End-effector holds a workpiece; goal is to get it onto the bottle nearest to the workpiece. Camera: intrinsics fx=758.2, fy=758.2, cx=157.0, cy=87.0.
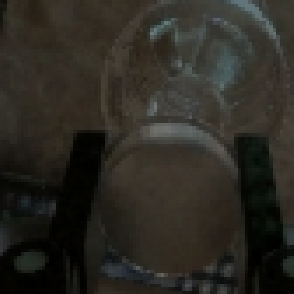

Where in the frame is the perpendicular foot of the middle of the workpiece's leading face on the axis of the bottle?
(166, 203)

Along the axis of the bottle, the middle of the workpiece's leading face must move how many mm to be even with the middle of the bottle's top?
Hard to tell at this size: roughly 44 to 67 mm. A closer look would help.

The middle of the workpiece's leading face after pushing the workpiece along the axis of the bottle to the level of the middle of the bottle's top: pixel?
(190, 109)

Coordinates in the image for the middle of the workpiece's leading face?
(171, 183)

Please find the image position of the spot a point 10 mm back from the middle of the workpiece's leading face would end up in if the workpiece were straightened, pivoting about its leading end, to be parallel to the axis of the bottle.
(167, 201)

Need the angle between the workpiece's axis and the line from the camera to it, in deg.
20

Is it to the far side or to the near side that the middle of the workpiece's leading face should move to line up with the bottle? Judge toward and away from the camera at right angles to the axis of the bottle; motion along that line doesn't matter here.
far side

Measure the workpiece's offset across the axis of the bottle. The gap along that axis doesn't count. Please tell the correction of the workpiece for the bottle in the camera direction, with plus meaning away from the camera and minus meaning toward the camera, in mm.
+4 mm

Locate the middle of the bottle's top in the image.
(186, 124)

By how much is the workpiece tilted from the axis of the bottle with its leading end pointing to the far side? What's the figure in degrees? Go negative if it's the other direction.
1

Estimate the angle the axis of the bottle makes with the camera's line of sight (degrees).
16

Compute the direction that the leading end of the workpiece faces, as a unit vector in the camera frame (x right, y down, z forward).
[0.10, -0.20, 0.97]
